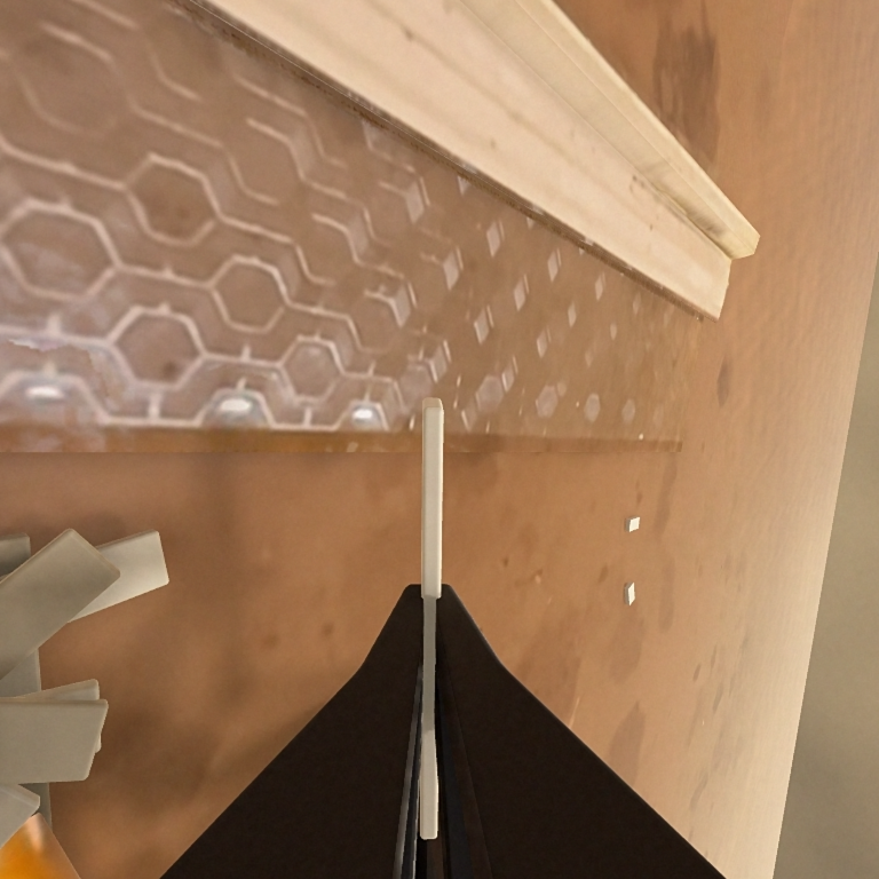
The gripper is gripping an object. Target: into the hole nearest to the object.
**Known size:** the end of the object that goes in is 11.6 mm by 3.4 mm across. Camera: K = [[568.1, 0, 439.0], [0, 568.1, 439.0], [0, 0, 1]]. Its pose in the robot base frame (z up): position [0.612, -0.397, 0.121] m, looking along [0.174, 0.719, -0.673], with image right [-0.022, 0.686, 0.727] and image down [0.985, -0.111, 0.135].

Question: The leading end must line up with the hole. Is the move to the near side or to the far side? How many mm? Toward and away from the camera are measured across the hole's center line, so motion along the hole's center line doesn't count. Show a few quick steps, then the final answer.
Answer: Leading end at (428, 815), hole at (419, 859)
Gap along the axis ≈ 13.7 mm
Pushed straight in, it lands at (427, 872)
Its miss has a component of 12.4 px to the near side
Scale that way ≈ 4.3 px/mm
Offset = 12.4 / 4.3 = 2.9 mm
=> 2.9 mm to the far side
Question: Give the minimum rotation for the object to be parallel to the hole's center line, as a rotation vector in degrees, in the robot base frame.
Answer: [0, -2, -2]
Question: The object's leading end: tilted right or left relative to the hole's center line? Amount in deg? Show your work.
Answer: Leading end at (428, 815)
50 mm back along its center line: (430, 593)
If it were straight, that would be at (433, 587)
The difference has a component of 2.3 px left
At about 5.3 px/mm, that's 2.3 / 5.3 = 0.4 mm
Its tail end leans asin(0.4 / 50) = 0° that way
=> 0 deg
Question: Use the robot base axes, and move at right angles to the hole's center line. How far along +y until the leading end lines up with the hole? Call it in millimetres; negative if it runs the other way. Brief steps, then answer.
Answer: Move right ≈ -1.6 mm, along [0.00, 0.69, 0.72]
Move to the far side ≈ 2.9 mm, along [0.00, 0.72, -0.69]
y: -1.6 × 0.69 + 2.9 × 0.72 = 1.0 mm
=> 1.0
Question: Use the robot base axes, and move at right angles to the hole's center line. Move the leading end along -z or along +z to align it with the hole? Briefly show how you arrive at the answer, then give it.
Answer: Move right ≈ -1.6 mm, along [0.00, 0.69, 0.72]
Move to the far side ≈ 2.9 mm, along [0.00, 0.72, -0.69]
z: -1.6 × 0.72 + 2.9 × -0.69 = -3.2 mm
=> -z
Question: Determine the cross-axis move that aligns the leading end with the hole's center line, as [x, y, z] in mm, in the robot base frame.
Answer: [0.0, 1.0, -3.1]
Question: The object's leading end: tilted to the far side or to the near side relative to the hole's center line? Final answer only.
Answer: far side
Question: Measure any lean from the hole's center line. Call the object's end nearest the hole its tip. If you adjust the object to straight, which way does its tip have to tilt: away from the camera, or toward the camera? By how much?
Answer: Toward the camera, 3 degrees
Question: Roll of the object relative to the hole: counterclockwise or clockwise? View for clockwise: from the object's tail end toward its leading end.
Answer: clockwise
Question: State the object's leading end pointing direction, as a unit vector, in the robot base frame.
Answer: [1.00, 0.04, -0.03]
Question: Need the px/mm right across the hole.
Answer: 4.7
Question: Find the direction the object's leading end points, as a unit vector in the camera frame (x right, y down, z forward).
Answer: [-0.01, 0.98, 0.22]
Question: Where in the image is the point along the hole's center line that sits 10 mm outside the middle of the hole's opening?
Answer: (420, 819)
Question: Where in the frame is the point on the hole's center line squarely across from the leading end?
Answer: (420, 804)
